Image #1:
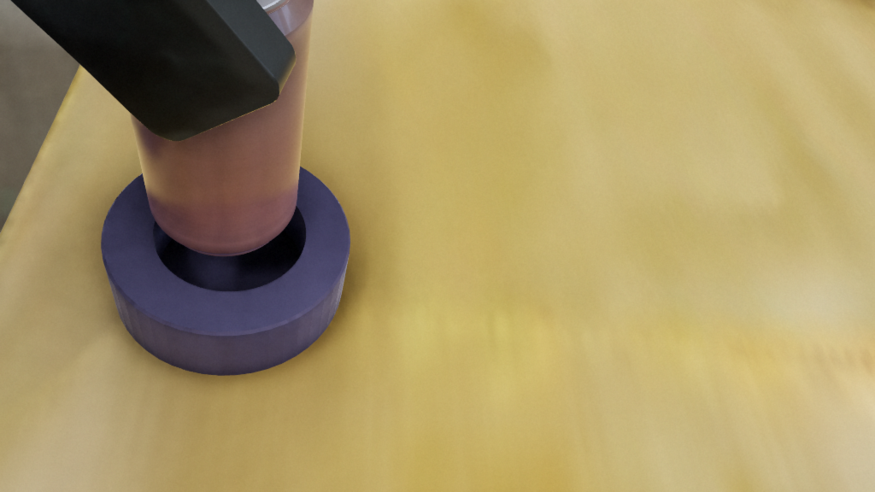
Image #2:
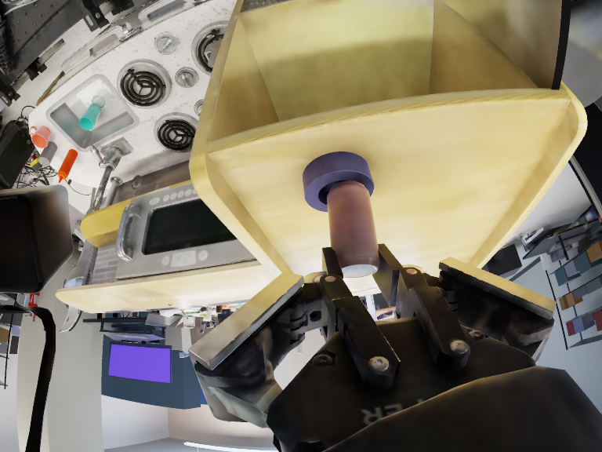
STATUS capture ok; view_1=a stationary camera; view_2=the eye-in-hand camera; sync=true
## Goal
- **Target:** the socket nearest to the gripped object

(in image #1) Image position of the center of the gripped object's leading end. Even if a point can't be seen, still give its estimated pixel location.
[225, 206]
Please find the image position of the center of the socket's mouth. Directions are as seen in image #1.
[231, 230]
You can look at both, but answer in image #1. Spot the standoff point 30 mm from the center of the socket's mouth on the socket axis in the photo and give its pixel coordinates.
[228, 114]
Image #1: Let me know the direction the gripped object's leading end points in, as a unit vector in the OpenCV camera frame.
[-0.22, 0.55, 0.80]
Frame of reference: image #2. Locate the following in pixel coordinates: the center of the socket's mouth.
[339, 193]
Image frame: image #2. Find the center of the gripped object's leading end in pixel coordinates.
[347, 191]
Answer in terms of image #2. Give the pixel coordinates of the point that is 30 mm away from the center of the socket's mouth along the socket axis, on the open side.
[347, 234]
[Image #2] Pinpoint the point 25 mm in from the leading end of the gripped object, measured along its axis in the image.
[351, 225]
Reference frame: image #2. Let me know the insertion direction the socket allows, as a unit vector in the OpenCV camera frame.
[-0.09, -0.87, 0.49]
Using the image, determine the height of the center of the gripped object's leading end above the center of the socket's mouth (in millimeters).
1
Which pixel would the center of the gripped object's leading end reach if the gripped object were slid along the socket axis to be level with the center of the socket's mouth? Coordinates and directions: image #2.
[347, 190]
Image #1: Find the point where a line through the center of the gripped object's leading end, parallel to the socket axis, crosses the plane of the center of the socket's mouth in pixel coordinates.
[225, 209]
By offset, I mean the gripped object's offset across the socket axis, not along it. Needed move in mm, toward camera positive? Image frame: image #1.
5 mm
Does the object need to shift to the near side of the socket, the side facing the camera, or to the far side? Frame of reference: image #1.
near
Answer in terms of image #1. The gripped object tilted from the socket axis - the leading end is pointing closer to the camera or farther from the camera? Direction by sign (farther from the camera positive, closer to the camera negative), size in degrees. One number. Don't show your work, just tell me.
3.7
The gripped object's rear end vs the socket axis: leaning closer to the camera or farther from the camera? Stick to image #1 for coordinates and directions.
Closer
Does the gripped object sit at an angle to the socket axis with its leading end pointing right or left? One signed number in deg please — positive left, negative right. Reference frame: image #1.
-0.5
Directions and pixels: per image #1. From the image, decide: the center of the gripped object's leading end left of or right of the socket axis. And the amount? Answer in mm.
1 mm left
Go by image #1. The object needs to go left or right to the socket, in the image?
Right
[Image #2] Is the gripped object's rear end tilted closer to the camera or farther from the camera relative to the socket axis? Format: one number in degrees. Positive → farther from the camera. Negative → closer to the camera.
0.1
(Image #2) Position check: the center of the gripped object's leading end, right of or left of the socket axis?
Right
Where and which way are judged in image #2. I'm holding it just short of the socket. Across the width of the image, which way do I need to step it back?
To the left.
